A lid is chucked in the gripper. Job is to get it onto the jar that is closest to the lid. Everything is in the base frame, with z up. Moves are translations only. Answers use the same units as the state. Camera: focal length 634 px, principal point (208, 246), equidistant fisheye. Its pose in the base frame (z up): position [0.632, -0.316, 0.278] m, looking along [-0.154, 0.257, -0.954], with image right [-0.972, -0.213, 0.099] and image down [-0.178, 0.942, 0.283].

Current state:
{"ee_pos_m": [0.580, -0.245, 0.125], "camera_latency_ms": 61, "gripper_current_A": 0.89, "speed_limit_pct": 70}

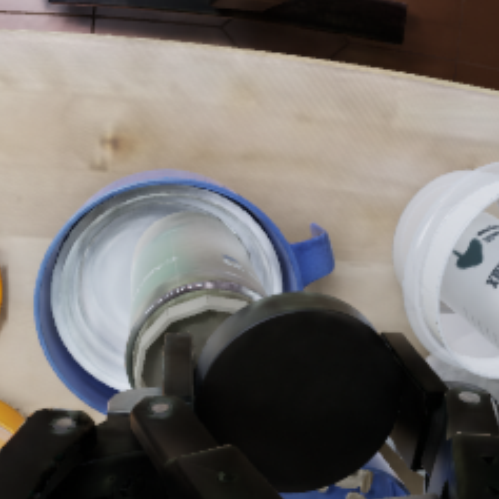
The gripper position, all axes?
[0.580, -0.245, 0.125]
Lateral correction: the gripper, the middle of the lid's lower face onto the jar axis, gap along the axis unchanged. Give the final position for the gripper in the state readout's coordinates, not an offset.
[0.596, -0.234, 0.125]
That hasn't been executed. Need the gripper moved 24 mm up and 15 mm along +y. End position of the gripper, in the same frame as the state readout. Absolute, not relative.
[0.580, -0.230, 0.149]
